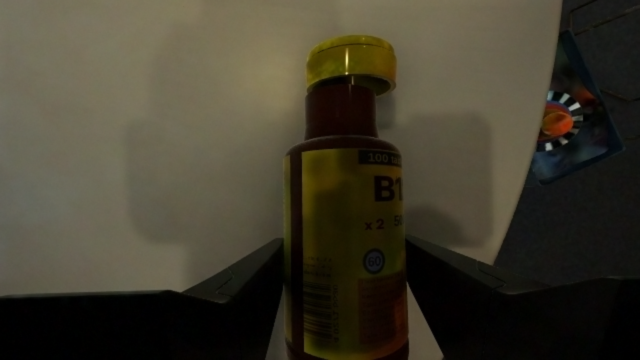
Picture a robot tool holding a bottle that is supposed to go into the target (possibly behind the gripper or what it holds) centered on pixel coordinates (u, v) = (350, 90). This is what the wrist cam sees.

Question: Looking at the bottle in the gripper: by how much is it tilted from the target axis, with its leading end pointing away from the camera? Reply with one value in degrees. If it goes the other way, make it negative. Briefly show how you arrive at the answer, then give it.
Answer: If it were straight, the bottle would be seen about 75° from end-on
It's seen about 68° from end-on
Its back end leans 75 - 68 = 7° toward the camera, so its leading end points away from the camera
So: +7
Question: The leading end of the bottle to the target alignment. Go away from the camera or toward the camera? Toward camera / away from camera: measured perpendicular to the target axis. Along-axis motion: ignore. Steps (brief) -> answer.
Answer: Leading end at (340, 100), target at (350, 90)
Gap along the axis ≈ 5.0 mm
Pushed straight in, it lands at (339, 88)
Its miss has a component of 2.5 px toward the camera
Scale that way ≈ 0.7 px/mm
Offset = 2.5 / 0.7 = 3.6 mm
So: away
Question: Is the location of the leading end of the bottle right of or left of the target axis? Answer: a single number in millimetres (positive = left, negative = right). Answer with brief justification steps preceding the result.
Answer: Leading end at (340, 100), target at (350, 90)
Gap along the axis ≈ 5.0 mm
Pushed straight in, it lands at (339, 88)
Its miss has a component of 10.7 px left
Scale that way ≈ 2.26 px/mm
Offset = 10.7 / 2.26 = 4.7 mm
So: +4.7
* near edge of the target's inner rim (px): (351, 76)
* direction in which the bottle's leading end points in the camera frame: [-0.02, -1.00, 0.07]
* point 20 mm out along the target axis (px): (351, 135)
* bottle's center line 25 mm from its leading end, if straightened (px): (341, 157)
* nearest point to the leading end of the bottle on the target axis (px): (350, 101)
